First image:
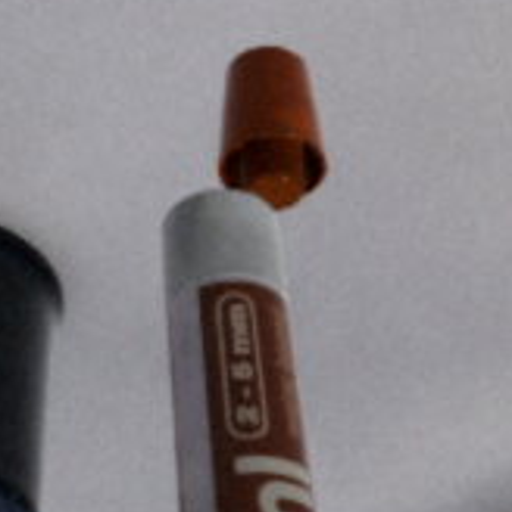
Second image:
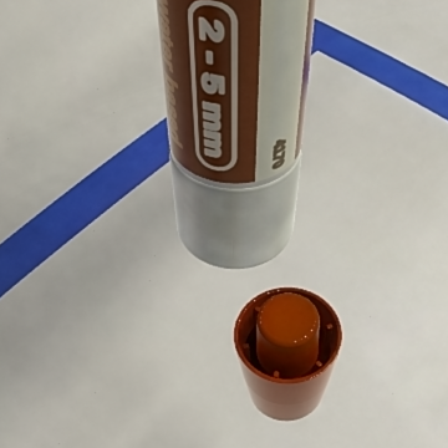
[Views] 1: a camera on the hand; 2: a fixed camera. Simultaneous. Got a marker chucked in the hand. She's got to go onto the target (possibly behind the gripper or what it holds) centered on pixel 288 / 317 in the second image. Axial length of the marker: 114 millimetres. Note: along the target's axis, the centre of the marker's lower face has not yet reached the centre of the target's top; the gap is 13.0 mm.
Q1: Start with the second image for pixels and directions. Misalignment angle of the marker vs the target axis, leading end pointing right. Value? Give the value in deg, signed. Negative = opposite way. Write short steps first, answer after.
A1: Leading end at [235, 223]
30 mm back along its center line: [235, 56]
If it were straight, that would be at [219, 64]
The difference has a component of 16.9 px right
At about 8.67 px/mm, that's 16.9 / 8.67 = 1.9 mm
Its tail end leans asin(1.9 / 30) = 4° that way, so its leading end points left
Answer: -4
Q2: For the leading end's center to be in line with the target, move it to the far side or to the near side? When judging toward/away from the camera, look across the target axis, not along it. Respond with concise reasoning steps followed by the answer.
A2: The second image: leading end at [235, 223], target at [288, 317]
The first image: leading end at [219, 227], target at [274, 194]
Let g be the gap along the axis, d the offset away from the second image's camera, and s the offset to the right in the second image
s ≈ -7.5 mm
In the second image it looks 13.9 mm out along the axis: 0.49 g + 0.87 d + 0.07 s = 13.9
In the first image it looks 4.6 mm out along the axis: 0.77 g - 0.64 d - 0.07 s = 4.6
Solving: g = 13.0 mm, d = 9.3 mm
Answer: Near side
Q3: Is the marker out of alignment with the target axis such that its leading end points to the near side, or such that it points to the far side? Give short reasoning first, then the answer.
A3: Leading end at [235, 223]
30 mm back along its center line: [235, 56]
If it were straight, that would be at [219, 64]
The difference has a component of 7.2 px to the far side
At about 5.15 px/mm, that's 7.2 / 5.15 = 1.4 mm
Its tail end leans asin(1.4 / 30) = 3° that way, so its leading end points to the near side
Answer: Near side
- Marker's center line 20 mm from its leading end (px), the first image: [229, 334]
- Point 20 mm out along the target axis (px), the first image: [279, 294]
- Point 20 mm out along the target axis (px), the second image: [289, 243]
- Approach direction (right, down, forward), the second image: [0.07, 0.55, 0.83]
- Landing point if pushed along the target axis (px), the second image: [240, 271]
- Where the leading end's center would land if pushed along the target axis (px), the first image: [217, 163]
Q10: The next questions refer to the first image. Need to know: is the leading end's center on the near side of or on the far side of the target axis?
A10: Near side
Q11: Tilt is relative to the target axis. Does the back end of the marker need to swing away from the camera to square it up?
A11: Yes
